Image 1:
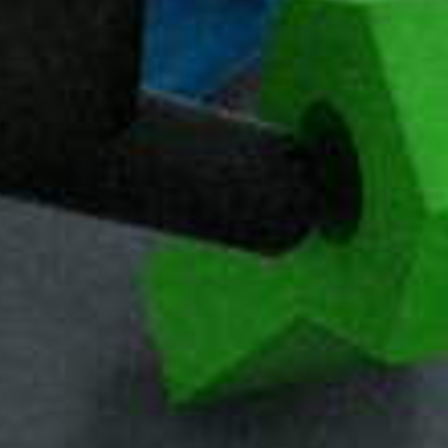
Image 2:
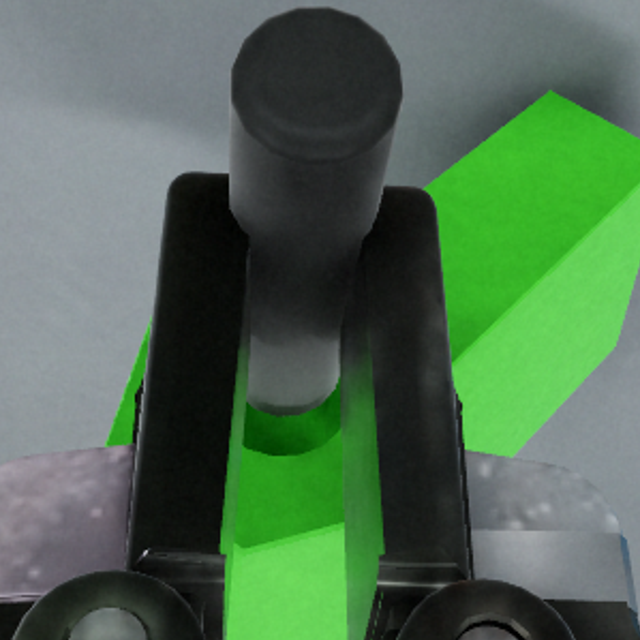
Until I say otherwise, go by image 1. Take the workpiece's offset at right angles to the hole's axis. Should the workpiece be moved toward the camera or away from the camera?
toward the camera
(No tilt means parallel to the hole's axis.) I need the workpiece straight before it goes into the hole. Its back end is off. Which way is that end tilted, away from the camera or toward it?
Toward the camera.
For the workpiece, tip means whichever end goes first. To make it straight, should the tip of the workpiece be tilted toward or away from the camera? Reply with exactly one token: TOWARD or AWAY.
TOWARD
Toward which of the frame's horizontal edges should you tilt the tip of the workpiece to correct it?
Toward the top edge
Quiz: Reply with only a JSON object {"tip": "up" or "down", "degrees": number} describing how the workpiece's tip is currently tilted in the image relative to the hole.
{"tip": "down", "degrees": 20}
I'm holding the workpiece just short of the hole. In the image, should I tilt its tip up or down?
Up
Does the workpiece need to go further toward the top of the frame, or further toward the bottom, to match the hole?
Further toward the top
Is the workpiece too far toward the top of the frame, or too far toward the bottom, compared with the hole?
Too far toward the bottom
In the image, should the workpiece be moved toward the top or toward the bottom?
Top
